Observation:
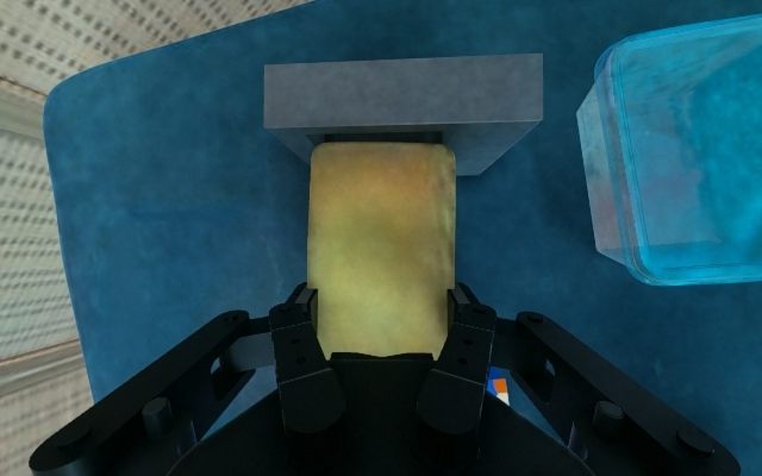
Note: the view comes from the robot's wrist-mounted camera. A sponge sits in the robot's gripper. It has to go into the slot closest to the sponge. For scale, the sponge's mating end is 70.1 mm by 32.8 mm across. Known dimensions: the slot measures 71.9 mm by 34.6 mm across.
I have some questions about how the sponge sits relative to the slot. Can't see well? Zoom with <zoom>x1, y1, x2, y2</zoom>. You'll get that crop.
<zoom>170, 60, 530, 420</zoom>
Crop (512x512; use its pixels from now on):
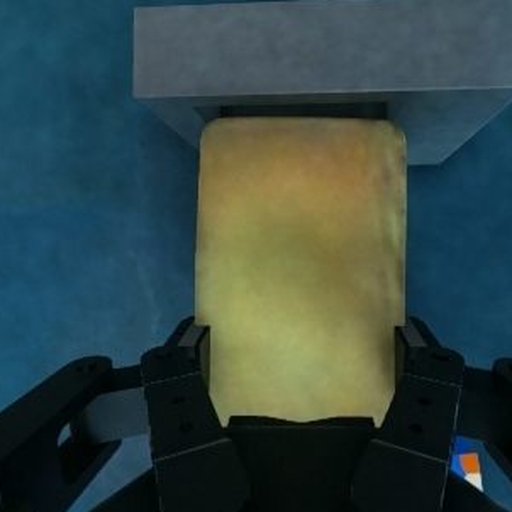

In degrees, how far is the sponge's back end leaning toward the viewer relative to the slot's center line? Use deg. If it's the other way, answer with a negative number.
2.8

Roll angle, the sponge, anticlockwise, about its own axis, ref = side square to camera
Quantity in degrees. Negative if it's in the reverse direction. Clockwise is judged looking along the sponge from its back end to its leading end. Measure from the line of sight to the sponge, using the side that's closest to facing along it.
0.2

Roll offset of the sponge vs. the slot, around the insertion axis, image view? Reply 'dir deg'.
cw 3.7

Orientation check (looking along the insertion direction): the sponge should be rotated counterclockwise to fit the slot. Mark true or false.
True

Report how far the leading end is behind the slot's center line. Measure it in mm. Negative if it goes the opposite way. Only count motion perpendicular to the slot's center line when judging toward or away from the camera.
-0.4
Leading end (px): (301, 133)
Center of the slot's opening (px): (299, 121)
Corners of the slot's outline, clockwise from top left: (190, 106), (404, 101), (388, 134), (218, 137)
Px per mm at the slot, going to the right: 2.6
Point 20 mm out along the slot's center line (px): (298, 174)
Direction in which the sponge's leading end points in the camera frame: [0.01, -1.00, 0.07]
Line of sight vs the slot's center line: 70.7°
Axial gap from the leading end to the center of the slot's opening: 4.4 mm
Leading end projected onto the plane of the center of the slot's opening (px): (301, 121)
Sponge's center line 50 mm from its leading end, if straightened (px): (301, 265)
